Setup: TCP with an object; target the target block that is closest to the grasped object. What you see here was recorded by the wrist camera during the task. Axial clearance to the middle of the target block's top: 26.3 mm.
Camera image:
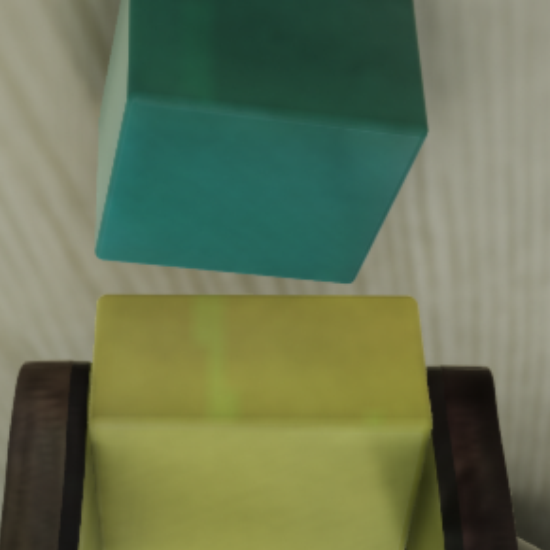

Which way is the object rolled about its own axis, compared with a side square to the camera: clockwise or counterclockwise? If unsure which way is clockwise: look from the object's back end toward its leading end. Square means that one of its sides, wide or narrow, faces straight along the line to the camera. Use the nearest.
clockwise
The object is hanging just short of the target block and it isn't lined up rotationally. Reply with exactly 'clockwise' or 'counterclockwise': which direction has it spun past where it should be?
counterclockwise
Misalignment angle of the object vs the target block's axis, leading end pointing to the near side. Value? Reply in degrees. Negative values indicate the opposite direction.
-8
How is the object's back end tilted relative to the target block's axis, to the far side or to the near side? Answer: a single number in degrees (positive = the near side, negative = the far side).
8
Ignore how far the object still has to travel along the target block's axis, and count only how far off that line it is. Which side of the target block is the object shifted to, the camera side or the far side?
The camera side, 4.0 mm.
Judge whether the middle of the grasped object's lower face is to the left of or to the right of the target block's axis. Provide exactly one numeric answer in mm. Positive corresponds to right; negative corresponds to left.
-0.5
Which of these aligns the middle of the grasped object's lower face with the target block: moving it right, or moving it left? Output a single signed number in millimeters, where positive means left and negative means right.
-0.5
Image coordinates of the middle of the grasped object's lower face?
(252, 375)
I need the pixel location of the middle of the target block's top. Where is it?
(251, 202)
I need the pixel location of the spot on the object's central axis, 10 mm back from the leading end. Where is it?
(254, 451)
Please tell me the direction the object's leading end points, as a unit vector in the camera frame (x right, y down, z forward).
[0.01, -0.79, 0.62]
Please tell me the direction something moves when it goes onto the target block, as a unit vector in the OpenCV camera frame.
[-0.01, -0.87, 0.50]
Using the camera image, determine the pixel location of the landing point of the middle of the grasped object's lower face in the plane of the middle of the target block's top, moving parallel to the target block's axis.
(246, 181)
